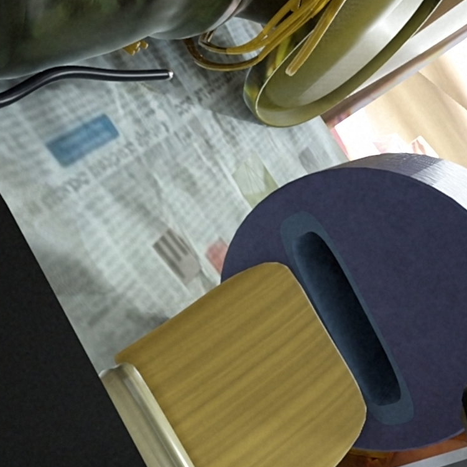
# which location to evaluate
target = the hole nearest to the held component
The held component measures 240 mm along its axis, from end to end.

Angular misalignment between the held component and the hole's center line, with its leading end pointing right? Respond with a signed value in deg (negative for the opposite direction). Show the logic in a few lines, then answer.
Leading end at (327, 335)
50 mm back along its center line: (203, 428)
If it were straight, that would be at (245, 411)
The difference has a component of 50.6 px left
At about 3.83 px/mm, that's 50.6 / 3.83 = 13.2 mm
Its tail end leans asin(13.2 / 50) = 15° that way, so its leading end points right
Final answer: 15

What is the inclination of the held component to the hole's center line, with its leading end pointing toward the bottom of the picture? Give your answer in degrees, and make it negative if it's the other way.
-14
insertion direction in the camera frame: [0.60, -0.32, 0.73]
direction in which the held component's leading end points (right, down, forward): [0.77, -0.46, 0.43]
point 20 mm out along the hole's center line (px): (321, 342)
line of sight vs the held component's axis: 51 deg
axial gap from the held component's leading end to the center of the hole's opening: 14.3 mm
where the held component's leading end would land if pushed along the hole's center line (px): (345, 319)
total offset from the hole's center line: 0.2 mm
